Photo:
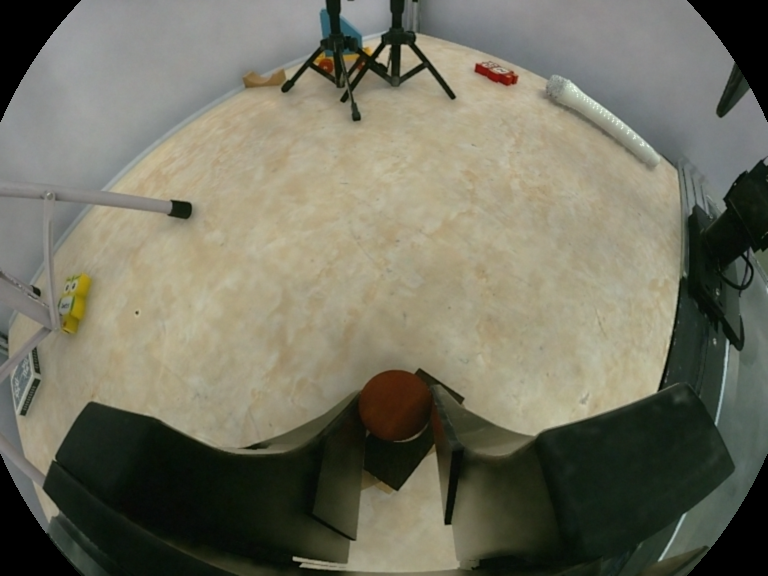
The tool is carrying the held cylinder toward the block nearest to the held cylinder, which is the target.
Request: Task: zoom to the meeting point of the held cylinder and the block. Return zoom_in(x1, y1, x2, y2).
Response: zoom_in(200, 256, 520, 576)
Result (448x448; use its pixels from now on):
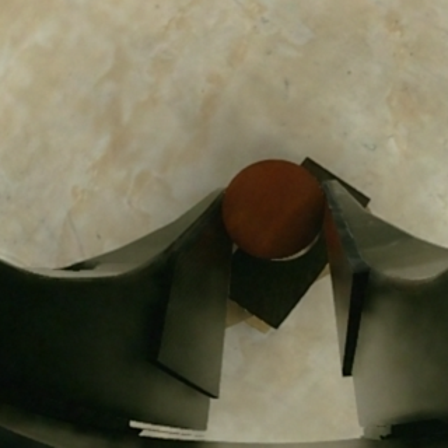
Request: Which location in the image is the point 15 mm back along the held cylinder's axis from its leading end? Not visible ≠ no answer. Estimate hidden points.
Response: (276, 214)
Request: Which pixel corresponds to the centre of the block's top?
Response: (292, 243)
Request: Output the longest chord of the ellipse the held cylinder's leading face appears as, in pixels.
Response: 84 px
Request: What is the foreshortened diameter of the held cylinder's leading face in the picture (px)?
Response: 81 px
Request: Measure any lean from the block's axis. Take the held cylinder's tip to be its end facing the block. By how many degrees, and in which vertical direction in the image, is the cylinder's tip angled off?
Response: 5.8° down
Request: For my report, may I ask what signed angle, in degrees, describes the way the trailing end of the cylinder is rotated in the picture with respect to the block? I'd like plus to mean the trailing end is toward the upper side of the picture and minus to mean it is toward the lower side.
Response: +5.8°
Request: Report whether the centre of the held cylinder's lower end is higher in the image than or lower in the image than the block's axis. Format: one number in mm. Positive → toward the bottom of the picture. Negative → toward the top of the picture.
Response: -9.2
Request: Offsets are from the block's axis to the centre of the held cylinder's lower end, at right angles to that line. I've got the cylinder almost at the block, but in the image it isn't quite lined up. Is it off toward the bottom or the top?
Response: top
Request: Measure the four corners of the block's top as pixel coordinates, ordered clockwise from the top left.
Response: (306, 154), (372, 198), (276, 331), (208, 284)
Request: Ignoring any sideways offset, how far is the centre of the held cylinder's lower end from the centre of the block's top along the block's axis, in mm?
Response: Hard to tell from nearly end-on: roughly 0 to 9 mm. A side view would settle it.
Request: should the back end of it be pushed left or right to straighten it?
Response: right
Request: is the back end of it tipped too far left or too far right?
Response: left
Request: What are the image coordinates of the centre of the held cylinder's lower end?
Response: (280, 219)
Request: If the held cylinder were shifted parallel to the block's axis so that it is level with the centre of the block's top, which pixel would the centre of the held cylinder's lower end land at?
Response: (280, 219)
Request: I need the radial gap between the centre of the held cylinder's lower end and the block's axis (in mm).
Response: 10.2 mm
